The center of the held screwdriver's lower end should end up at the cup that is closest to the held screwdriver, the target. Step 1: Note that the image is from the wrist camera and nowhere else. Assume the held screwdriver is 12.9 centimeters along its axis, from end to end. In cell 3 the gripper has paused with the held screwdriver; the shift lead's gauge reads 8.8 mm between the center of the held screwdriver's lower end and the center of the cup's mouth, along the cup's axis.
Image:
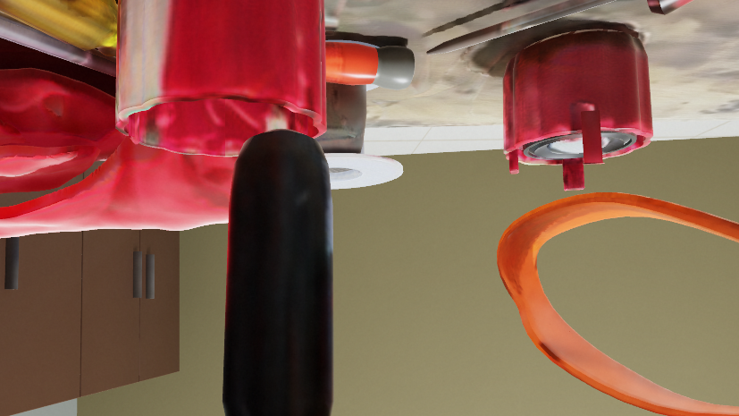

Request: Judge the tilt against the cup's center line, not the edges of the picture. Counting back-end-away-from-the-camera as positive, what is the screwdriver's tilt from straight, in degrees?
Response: -11 degrees
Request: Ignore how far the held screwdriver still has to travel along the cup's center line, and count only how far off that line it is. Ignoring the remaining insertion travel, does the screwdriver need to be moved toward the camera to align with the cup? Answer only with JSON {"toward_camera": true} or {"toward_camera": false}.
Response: {"toward_camera": false}
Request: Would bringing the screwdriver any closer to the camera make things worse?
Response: Yes
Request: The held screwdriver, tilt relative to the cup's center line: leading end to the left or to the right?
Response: right
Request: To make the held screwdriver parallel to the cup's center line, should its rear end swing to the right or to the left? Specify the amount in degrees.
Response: right, 2°
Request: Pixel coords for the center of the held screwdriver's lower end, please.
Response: (282, 139)
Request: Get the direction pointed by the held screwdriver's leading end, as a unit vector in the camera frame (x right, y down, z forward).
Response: [0.00, -0.96, 0.29]
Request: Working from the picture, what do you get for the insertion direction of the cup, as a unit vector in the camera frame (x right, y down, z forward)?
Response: [-0.02, -1.00, 0.09]
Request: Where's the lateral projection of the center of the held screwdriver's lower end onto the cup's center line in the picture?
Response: (223, 166)
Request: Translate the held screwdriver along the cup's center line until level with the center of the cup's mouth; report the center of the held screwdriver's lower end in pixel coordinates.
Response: (281, 98)
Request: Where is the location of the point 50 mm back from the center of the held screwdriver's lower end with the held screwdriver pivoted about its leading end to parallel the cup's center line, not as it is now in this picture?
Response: (286, 384)
